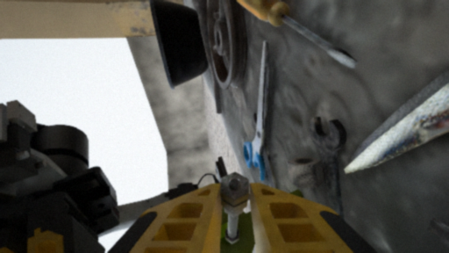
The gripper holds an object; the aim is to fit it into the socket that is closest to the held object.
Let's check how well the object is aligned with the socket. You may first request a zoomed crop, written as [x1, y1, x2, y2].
[170, 153, 270, 253]
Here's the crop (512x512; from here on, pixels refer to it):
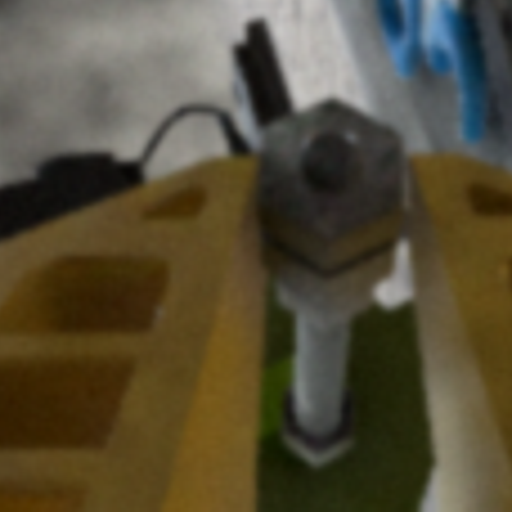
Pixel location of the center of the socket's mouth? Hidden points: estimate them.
(296, 409)
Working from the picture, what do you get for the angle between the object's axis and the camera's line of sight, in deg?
18 degrees
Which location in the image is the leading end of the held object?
(318, 421)
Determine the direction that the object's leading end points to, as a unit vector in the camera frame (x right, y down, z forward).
[0.01, 0.74, 0.68]
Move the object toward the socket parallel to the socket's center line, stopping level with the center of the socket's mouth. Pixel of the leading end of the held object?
(317, 435)
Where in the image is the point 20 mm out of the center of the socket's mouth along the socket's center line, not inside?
(296, 358)
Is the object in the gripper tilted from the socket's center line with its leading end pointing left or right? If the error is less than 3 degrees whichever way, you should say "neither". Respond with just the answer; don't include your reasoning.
neither
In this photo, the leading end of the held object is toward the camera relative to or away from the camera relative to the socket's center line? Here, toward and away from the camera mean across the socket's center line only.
Toward
